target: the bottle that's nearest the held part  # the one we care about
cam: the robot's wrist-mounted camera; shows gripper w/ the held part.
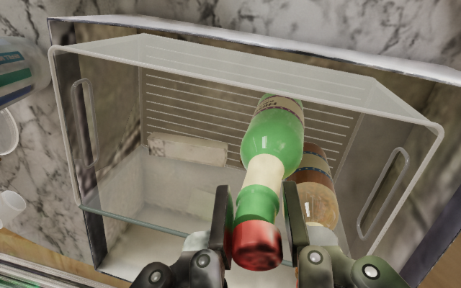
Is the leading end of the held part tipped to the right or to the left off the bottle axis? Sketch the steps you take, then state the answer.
Leading end at (256, 234)
10 mm back along its center line: (256, 253)
If it were straight, that would be at (254, 250)
The difference has a component of 2.5 px to the right
At about 2.12 px/mm, that's 2.5 / 2.12 = 1.2 mm
Its rear end leans asin(1.2 / 10) = 7° that way, so its leading end points to the left
Final answer: Left
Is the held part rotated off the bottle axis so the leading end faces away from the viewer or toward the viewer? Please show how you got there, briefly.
If it were straight, the held part would be seen about 47° from end-on
It's seen about 56° from end-on
Its rear end leans 56 - 47 = 9° away from the viewer, so its leading end points toward the viewer
Final answer: Toward
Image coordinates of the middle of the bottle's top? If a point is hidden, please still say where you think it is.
(253, 229)
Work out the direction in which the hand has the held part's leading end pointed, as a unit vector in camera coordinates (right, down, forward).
[0.09, -0.60, 0.80]
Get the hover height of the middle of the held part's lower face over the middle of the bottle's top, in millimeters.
2.6 mm
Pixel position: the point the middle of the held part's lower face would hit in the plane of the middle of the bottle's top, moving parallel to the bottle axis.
(257, 231)
